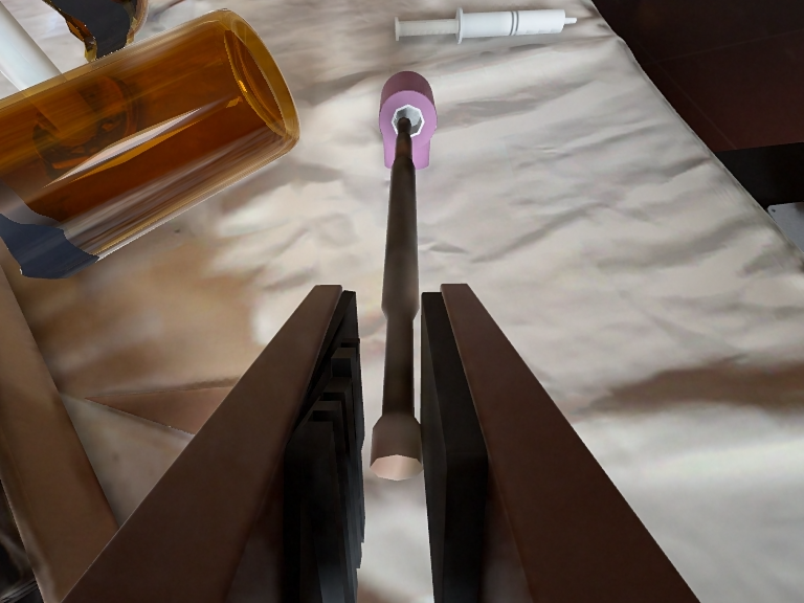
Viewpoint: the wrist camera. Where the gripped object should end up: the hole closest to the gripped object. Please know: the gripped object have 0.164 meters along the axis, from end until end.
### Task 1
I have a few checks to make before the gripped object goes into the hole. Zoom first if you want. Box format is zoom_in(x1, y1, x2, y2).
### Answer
zoom_in(350, 70, 460, 180)
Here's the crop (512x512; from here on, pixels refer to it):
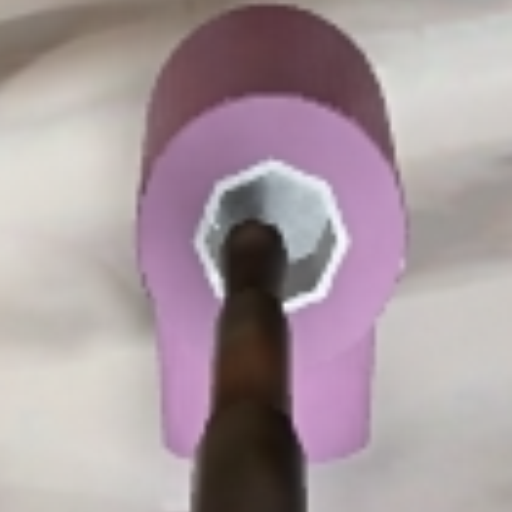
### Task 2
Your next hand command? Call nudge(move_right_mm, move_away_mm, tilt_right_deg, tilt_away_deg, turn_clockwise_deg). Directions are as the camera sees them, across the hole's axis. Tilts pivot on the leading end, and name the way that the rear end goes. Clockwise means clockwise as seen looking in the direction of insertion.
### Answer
nudge(1.8, 0.1, 1, 1, 0)
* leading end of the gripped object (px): (253, 250)
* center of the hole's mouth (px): (271, 241)
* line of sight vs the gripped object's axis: 18.6 deg
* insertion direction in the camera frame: [-0.01, -0.68, 0.73]
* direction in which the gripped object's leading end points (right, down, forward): [0.01, -0.67, 0.74]
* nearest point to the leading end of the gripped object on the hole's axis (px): (271, 250)
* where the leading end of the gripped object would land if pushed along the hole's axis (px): (253, 240)
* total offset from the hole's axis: 1.8 mm
